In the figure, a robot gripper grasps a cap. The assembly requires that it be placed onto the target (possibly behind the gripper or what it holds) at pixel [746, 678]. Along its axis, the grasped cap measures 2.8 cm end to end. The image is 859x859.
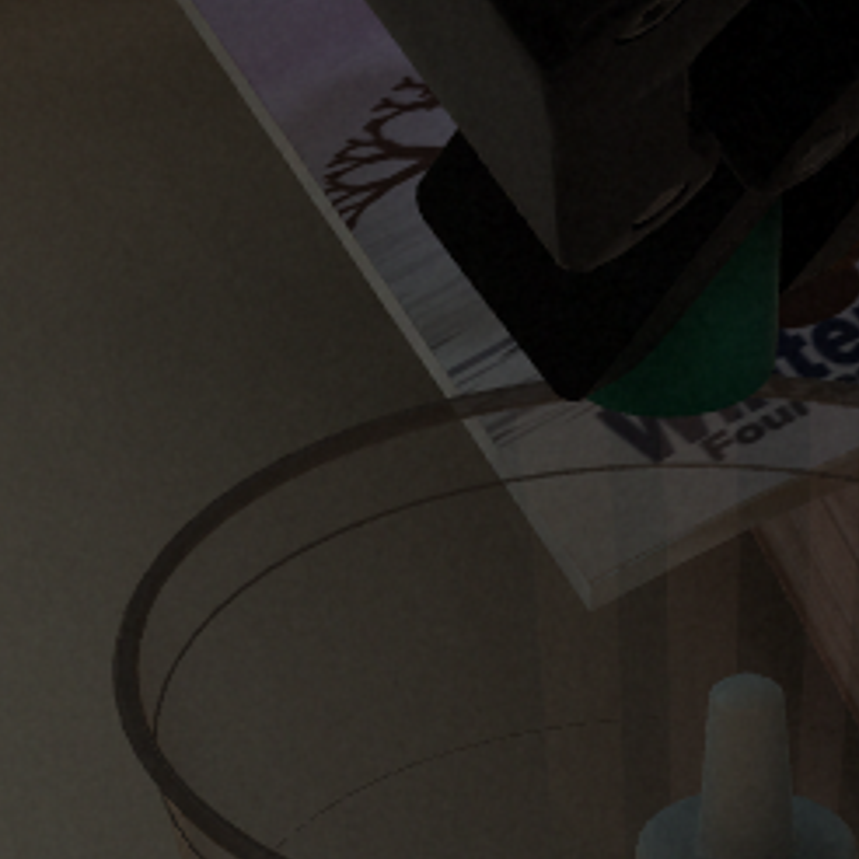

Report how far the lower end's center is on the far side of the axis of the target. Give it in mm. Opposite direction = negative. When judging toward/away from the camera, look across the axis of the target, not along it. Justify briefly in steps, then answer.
Lower end at [668, 369], target at [746, 678]
Gap along the axis ≈ 25.6 mm
Pushed straight on, it lands at [669, 646]
Its miss has a component of 32.5 px farther from the camera
Scale that way ≈ 6.34 px/mm
Offset = 32.5 / 6.34 = 5.1 mm
Answer: 5.1
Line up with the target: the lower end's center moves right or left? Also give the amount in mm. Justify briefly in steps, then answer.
Lower end at [668, 369], target at [746, 678]
Gap along the axis ≈ 25.6 mm
Pushed straight on, it lands at [669, 646]
Its miss has a component of 77.6 px left
Scale that way ≈ 12.39 px/mm
Offset = 77.6 / 12.39 = 6.3 mm
Answer: 6.3 mm right
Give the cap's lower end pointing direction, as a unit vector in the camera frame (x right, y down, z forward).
[0.06, 0.88, 0.47]
